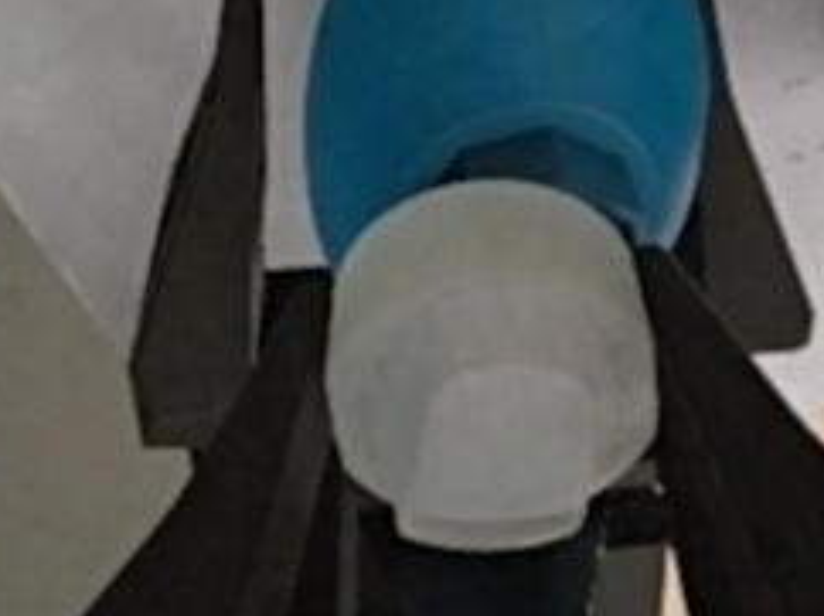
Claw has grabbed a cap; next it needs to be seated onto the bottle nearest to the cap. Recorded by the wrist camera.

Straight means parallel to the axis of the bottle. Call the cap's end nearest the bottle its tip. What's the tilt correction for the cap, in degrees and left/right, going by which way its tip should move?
4° left
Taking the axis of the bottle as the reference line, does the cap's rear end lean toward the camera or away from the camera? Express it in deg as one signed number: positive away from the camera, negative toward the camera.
0
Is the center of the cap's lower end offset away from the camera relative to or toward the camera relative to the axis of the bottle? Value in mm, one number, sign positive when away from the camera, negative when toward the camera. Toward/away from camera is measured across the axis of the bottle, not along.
-2.5
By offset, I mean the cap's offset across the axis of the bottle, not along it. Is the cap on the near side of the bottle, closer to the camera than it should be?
Yes
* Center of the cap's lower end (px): (487, 302)
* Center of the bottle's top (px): (542, 281)
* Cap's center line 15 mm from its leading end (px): (496, 417)
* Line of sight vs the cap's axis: 44°
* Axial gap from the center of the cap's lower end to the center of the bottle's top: 4.2 mm
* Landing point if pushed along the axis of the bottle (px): (482, 275)
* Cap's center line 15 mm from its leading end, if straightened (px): (506, 414)
